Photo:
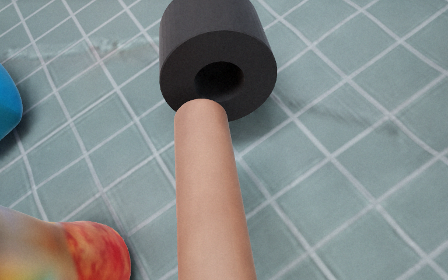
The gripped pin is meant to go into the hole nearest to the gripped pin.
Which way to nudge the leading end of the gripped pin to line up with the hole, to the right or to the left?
Right

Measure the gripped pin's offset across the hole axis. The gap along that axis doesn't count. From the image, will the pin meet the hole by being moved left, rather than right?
No

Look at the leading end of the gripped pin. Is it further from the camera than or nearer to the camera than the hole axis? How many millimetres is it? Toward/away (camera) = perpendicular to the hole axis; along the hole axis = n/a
Nearer, 1 mm

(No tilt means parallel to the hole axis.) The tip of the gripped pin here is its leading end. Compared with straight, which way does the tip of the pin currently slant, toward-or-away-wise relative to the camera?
Away from the camera

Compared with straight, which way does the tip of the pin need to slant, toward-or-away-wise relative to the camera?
Toward the camera

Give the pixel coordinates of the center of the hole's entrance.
(219, 82)

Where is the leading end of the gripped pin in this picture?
(200, 115)

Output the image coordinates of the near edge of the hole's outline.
(216, 61)

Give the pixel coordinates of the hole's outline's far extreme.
(221, 101)

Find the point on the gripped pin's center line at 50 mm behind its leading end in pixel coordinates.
(209, 200)

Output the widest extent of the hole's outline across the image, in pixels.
51 px

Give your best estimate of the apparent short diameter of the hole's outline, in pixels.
40 px

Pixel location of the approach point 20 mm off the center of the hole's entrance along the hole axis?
(224, 107)

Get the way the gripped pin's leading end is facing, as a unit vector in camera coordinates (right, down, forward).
[-0.12, -0.73, 0.68]

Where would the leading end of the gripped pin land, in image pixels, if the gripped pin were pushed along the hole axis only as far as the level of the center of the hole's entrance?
(196, 84)
